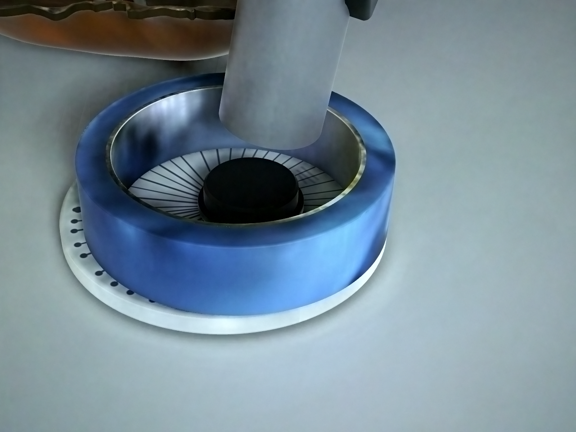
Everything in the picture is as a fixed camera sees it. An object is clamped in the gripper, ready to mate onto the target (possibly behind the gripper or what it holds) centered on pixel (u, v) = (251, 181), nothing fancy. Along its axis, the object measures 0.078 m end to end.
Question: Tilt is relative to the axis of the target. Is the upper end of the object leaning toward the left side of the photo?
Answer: No

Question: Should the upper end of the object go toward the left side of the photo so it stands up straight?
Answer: Yes

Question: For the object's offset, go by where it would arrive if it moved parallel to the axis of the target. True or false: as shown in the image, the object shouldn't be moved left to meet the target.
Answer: False

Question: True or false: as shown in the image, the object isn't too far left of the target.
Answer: True

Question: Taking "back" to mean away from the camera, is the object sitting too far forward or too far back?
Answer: too far back

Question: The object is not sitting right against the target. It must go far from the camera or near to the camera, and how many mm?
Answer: Near to the camera, by 4.0 mm.

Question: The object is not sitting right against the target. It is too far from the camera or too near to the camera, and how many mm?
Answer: Too far from the camera, by 4.0 mm.
